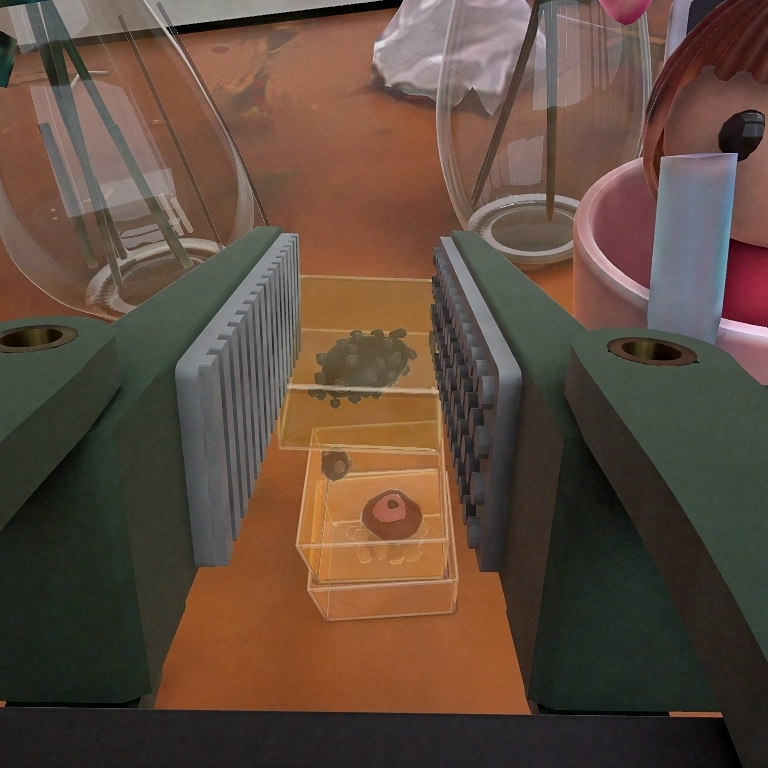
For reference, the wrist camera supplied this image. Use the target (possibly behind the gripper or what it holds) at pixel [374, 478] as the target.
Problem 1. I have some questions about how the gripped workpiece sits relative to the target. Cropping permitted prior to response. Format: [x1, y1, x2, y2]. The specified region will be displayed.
[230, 230, 580, 580]
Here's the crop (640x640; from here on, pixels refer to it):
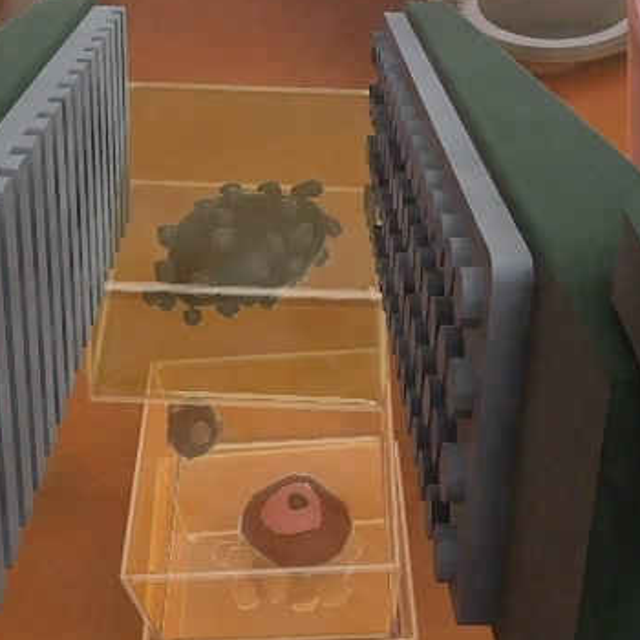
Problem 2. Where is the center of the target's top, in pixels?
(263, 454)
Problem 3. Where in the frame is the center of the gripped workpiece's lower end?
(245, 288)
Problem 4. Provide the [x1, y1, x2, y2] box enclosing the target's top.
[116, 344, 403, 581]
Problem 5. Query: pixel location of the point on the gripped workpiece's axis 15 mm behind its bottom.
(244, 184)
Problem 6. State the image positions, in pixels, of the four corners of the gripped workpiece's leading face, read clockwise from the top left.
(124, 181), (380, 190), (387, 414), (85, 403)
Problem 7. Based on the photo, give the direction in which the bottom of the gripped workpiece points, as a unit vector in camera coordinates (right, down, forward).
[-0.02, 0.67, 0.74]
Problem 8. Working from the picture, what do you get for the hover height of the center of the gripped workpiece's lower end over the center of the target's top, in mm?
19 mm
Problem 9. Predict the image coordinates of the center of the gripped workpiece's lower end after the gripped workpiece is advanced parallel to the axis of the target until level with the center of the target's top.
(265, 408)
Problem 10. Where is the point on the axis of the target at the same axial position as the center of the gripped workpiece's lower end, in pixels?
(241, 333)
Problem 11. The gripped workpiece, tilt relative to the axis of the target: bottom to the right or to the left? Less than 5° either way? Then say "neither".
left
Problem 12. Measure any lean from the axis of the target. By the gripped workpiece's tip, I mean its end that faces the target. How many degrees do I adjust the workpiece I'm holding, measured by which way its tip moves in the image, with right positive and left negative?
6°
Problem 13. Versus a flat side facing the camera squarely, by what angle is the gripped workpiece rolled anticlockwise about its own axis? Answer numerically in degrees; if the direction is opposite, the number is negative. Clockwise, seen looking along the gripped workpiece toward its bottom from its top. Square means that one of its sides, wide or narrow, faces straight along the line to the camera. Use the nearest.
-3
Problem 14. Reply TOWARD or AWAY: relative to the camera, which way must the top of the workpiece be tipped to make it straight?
AWAY
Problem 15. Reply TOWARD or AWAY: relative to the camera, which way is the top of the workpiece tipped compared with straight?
TOWARD
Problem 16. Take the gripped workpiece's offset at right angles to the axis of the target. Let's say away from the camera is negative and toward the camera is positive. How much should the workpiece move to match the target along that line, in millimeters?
+7 mm
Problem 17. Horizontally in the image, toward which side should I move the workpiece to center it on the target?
The left.
